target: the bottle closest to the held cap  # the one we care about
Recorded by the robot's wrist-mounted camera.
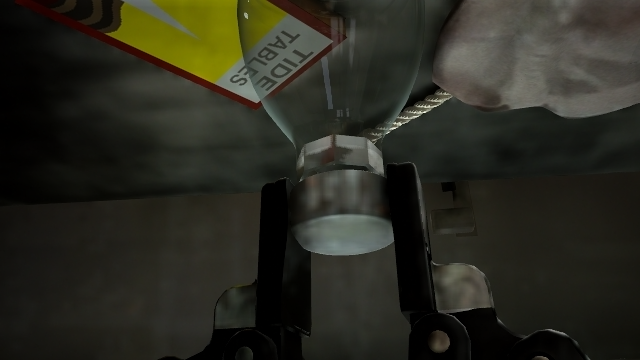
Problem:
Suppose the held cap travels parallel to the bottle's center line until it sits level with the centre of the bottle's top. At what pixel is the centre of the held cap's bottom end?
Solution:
(342, 177)
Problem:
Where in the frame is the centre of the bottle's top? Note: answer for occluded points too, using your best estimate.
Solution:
(340, 182)
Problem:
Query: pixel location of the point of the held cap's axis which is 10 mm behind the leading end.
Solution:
(345, 230)
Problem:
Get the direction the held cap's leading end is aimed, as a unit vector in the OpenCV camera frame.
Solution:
[-0.02, -0.87, 0.49]
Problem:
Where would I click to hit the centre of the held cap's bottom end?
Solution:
(343, 196)
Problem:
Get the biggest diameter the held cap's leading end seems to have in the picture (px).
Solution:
109 px
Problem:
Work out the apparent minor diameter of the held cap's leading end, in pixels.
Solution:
50 px
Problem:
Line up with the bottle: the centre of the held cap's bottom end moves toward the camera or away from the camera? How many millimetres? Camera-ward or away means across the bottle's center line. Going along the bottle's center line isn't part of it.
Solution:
Away, 2.8 mm
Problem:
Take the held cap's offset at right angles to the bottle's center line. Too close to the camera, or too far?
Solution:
Too close.
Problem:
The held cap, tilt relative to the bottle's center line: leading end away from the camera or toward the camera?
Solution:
Away
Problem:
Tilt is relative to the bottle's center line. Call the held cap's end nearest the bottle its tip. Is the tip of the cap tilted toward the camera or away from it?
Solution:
away
